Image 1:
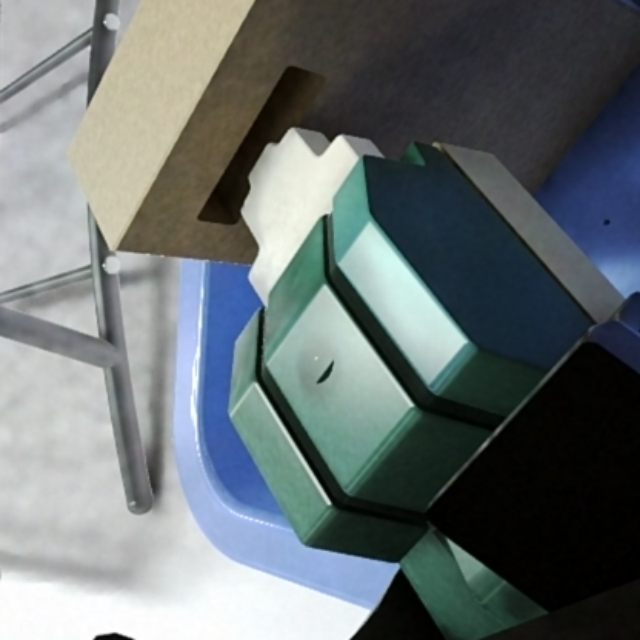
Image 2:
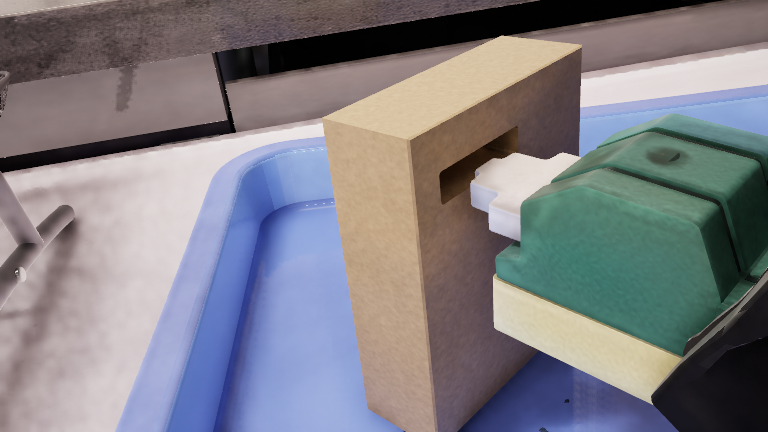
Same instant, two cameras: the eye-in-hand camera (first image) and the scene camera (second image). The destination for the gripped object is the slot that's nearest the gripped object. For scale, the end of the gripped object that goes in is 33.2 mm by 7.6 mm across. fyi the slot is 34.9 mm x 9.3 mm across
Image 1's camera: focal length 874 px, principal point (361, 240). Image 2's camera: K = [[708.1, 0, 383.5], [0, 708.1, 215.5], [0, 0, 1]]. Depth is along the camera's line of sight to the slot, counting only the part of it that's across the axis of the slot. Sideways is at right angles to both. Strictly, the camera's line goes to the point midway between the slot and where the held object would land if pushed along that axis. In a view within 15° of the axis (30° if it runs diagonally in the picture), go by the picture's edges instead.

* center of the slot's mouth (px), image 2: (481, 163)
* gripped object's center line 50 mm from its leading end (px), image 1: (418, 370)
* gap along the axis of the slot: 1.3 mm
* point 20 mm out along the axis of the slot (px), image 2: (547, 180)
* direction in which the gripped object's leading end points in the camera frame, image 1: [-0.50, -0.68, 0.54]
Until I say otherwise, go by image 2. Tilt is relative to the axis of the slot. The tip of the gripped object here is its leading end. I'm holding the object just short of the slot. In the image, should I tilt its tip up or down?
Down
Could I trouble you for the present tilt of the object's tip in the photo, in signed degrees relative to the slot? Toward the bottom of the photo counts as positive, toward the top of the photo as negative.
-2°
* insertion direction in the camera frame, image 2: [-0.73, -0.26, 0.63]
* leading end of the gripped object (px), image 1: (272, 161)
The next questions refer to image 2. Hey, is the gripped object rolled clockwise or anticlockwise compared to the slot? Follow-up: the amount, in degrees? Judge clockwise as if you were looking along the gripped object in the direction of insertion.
anticlockwise, 1 degree
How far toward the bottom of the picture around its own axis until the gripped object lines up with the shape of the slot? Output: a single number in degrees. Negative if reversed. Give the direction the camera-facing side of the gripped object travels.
-1
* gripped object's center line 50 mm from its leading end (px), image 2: (667, 234)
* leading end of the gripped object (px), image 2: (483, 175)
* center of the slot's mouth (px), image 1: (260, 150)
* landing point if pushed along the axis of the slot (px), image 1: (269, 157)
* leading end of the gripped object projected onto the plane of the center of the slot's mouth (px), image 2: (479, 174)
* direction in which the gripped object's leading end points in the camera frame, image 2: [-0.72, -0.30, 0.62]
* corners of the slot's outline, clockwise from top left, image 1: (288, 64), (328, 77), (235, 225), (195, 220)
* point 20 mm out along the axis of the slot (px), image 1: (309, 222)
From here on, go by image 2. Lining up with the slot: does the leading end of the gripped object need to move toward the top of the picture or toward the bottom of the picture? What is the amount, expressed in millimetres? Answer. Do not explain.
up, 2.9 mm
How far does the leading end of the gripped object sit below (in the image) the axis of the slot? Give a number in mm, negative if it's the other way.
2.9
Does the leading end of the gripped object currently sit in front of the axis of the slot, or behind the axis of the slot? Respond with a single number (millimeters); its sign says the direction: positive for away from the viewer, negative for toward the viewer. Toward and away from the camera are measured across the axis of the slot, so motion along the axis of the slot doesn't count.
0.7
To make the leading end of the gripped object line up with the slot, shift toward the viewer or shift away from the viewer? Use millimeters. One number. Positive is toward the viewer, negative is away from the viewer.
0.7
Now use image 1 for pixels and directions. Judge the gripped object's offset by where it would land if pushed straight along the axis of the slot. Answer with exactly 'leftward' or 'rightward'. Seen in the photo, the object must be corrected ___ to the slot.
leftward
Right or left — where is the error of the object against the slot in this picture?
Right
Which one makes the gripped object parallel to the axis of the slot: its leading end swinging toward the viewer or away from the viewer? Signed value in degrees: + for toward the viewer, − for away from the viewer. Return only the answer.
-2
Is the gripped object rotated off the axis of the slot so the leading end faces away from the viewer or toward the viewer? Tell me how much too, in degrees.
toward, 2 degrees
